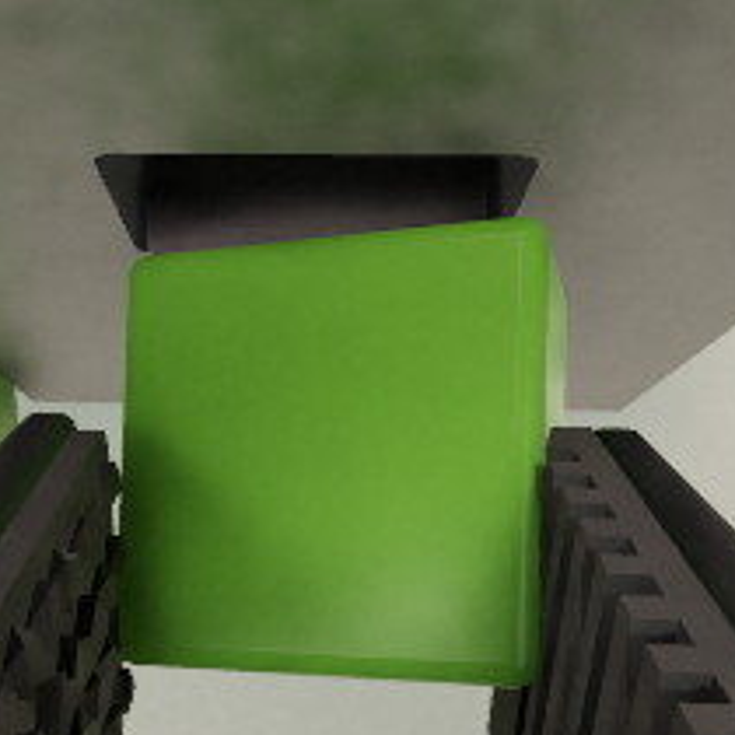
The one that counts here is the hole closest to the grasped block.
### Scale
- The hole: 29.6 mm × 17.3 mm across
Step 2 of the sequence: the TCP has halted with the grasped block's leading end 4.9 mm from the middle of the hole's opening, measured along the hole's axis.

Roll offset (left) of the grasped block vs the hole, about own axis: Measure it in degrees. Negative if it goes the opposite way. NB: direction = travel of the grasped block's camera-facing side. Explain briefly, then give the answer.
Across its leading end, its midline runs from (175, 288) to (559, 254)
Matched to the hole, that would run from (157, 269) to (554, 276)
So it's rolled about 18° left
Answer: 18

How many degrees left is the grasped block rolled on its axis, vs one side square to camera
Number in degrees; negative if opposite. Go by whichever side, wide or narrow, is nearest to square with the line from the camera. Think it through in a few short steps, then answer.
Across its leading end, its midline runs from (175, 288) to (559, 254)
Square to the camera, that would run from (158, 270) to (555, 274)
So it's rolled about 17° left
Answer: 17

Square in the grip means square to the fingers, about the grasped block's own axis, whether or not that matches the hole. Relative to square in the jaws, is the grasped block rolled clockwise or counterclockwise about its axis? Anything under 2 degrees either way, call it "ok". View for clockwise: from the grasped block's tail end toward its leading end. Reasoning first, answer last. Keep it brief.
Across its leading end, its midline runs from (175, 288) to (559, 254)
Square in the fingers, that would run from (156, 268) to (553, 277)
So it's rolled about 19° counterclockwise
Answer: counterclockwise

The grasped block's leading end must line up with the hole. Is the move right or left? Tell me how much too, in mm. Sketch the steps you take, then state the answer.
Leading end at (353, 272), hole at (314, 211)
Gap along the axis ≈ 4.9 mm
Pushed straight in, it lands at (355, 207)
Its miss has a component of 40.5 px right
Scale that way ≈ 13.61 px/mm
Offset = 40.5 / 13.61 = 3.0 mm
Answer: 3.0 mm left

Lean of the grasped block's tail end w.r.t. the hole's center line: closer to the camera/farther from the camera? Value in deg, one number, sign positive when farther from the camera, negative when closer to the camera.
1

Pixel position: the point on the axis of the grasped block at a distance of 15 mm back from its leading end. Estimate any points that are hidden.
(347, 477)

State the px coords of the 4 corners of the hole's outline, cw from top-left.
(89, 153), (542, 155), (495, 257), (138, 253)

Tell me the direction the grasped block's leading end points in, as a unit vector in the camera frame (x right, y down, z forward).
[0.03, -1.00, 0.05]

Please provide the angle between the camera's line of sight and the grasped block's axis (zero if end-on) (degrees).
71

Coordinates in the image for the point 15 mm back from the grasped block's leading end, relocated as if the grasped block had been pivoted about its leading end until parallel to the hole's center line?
(349, 476)

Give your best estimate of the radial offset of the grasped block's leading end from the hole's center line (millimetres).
3.0
